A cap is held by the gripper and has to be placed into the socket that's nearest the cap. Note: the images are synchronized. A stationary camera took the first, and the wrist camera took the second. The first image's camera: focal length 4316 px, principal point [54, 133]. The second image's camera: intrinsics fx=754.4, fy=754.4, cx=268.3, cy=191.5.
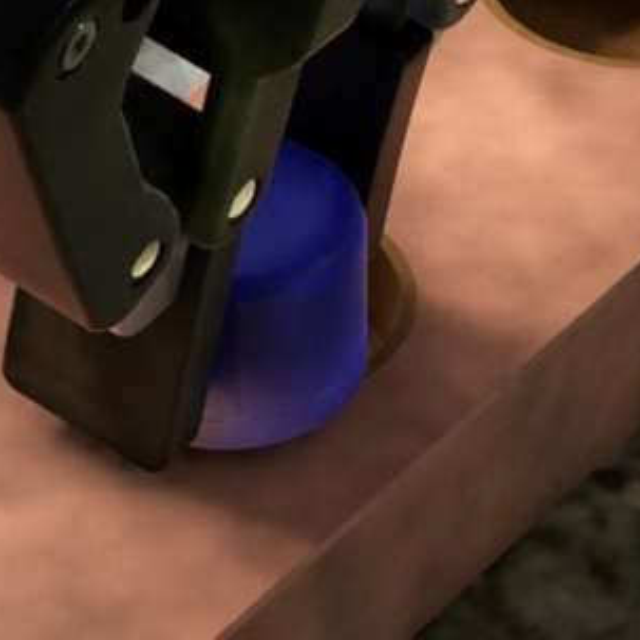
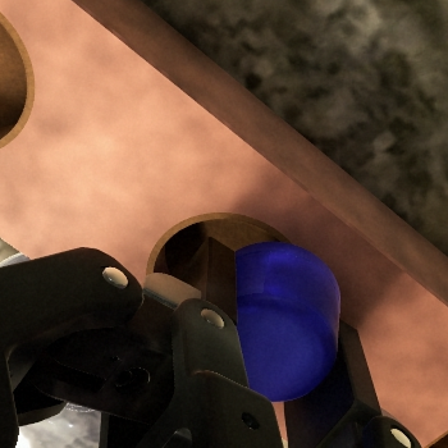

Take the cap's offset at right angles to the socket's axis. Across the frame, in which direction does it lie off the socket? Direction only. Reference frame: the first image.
left

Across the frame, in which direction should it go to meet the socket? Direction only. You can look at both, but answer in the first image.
right

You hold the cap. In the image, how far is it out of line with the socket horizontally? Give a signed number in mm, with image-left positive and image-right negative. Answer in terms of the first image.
+1 mm

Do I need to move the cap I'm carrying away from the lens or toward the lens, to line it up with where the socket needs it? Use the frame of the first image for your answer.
I need to move it away from the lens.

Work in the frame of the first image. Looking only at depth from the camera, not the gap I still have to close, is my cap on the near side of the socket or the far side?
It's on the near side.

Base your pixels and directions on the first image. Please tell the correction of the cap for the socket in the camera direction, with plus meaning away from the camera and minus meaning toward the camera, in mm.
+12 mm
